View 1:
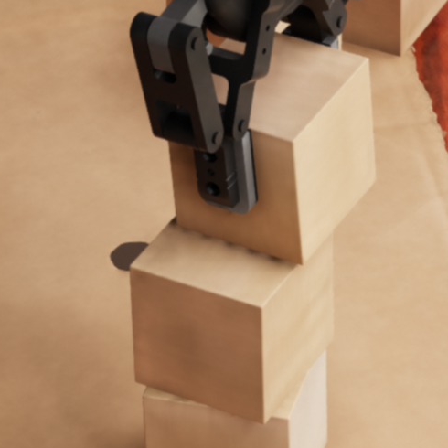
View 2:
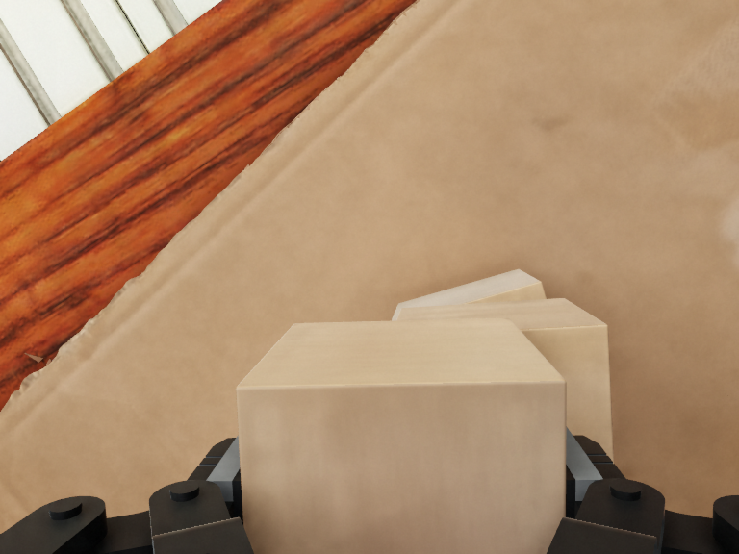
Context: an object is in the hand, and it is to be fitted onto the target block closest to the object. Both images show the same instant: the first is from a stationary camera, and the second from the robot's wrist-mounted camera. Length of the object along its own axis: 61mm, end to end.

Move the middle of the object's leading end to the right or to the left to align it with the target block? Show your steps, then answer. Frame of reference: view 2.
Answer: Leading end at (403, 421), target block at (502, 433)
Gap along the axis ≈ 3.8 mm
Pushed straight on, it lands at (403, 417)
Its miss has a component of 97.1 px to the left
Scale that way ≈ 3.54 px/mm
Offset = 97.1 / 3.54 = 27.4 mm
Answer: Right
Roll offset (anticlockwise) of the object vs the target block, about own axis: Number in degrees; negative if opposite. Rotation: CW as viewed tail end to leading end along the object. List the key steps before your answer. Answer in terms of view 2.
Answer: Across its leading end, its midline runs from (297, 423) to (510, 420)
Matched to the target block, that would run from (298, 427) to (510, 415)
So it's rolled about 2° clockwise
Answer: -2
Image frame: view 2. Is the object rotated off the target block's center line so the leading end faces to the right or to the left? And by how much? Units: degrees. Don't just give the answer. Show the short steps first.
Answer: Leading end at (403, 421)
50 mm back along its center line: (403, 508)
If it were straight, that would be at (389, 501)
The difference has a component of 12.7 px to the right
At about 4.96 px/mm, that's 12.7 / 4.96 = 2.6 mm
Its tail end leans asin(2.6 / 50) = 3° that way, so its leading end points to the left
Answer: 3° left
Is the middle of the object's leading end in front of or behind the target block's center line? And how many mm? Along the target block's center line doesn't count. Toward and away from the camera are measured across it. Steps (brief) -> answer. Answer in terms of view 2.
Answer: View 2: leading end at (403, 421), target block at (502, 433)
View 1: leading end at (276, 203), target block at (231, 244)
Let g be the gap along the axis, d the offset away from view 2's camera, and s the offset to the right in view 2
s ≈ -27.4 mm
In view 2 it looks -9.8 mm out along the axis: 0.34 g + 0.92 d + 0.2 s = -9.8
In view 1 it looks 15.8 mm out along the axis: 0.8 g + 0.29 d - 0.53 s = 15.8
Solving: g = 3.8 mm, d = -6.1 mm
Answer: 6.1 mm in front
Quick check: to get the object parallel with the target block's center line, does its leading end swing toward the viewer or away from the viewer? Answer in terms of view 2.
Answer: Away
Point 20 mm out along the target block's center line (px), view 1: (230, 203)
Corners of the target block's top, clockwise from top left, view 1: (202, 183), (334, 223), (262, 308), (127, 266)
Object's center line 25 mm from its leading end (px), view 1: (272, 153)
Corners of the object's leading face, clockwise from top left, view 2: (292, 322), (509, 317), (511, 518), (302, 520)
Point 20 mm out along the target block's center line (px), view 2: (510, 460)
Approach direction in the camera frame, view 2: [0.11, -0.09, 0.99]
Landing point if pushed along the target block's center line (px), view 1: (277, 211)
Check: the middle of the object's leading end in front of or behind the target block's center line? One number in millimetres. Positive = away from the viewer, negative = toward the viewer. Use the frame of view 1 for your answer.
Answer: 21.3
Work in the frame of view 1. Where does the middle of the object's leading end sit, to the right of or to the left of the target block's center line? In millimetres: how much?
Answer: 18.2 mm right
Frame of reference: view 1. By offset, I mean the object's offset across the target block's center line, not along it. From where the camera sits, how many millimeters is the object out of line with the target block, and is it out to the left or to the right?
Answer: 18.2 mm, to the right
